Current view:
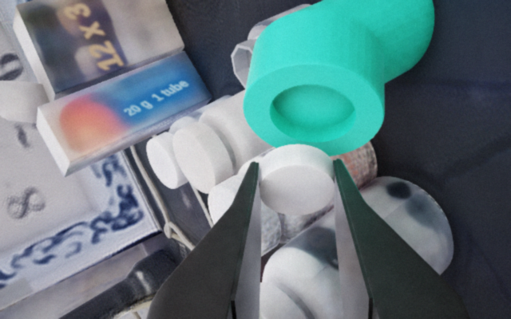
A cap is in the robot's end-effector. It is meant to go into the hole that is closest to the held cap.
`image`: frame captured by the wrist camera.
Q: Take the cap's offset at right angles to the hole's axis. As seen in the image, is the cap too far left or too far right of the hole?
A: Too far left
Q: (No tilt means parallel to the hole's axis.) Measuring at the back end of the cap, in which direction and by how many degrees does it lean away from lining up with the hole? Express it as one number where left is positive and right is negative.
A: -7°
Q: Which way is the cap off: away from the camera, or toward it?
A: away
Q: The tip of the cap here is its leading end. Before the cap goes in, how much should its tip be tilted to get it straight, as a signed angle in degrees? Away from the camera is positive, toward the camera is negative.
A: -8°
